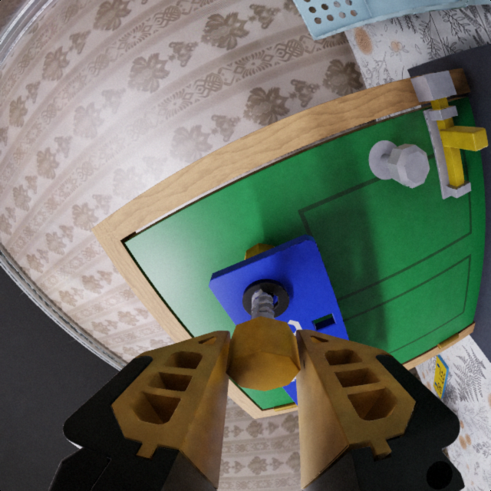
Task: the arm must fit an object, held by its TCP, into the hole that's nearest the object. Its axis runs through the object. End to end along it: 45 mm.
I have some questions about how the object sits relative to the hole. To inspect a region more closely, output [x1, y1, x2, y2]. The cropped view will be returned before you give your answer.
[220, 250, 330, 360]
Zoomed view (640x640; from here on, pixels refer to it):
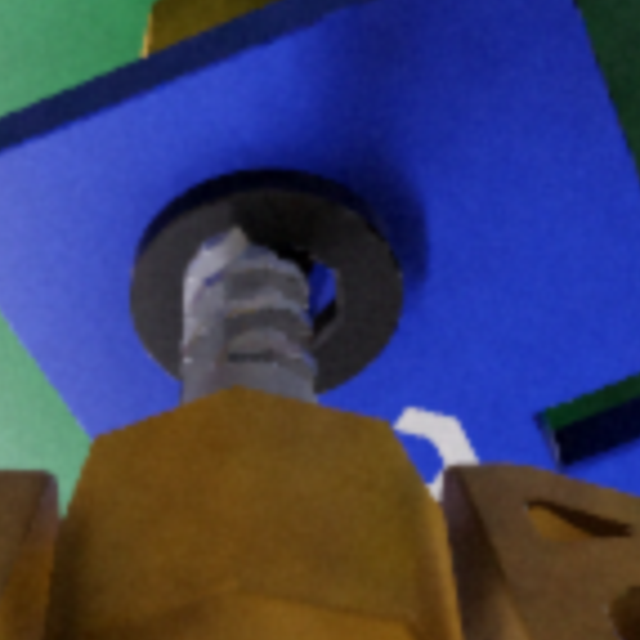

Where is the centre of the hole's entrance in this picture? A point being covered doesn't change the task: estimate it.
[266, 305]

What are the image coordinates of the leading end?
[246, 270]

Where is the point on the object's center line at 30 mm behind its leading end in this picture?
[249, 539]

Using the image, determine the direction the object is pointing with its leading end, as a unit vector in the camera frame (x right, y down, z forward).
[0.05, -0.42, 0.91]

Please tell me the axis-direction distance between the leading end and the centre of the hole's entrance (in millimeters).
2.6 mm

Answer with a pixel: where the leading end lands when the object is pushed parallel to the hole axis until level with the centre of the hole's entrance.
[245, 252]

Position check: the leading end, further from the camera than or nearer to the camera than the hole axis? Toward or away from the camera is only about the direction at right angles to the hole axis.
nearer

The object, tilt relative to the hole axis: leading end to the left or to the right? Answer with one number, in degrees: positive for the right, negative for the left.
0.6

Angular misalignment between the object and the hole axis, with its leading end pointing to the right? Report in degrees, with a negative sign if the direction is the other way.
0.6
